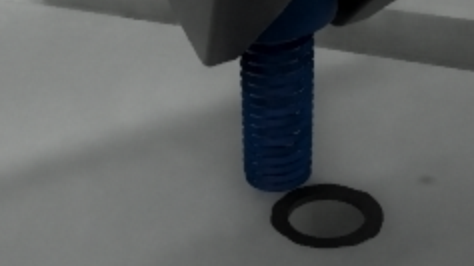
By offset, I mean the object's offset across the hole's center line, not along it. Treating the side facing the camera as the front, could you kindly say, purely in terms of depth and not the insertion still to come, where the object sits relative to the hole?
Behind it
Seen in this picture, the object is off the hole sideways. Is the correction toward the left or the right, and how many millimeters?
Toward the right, 5.8 mm
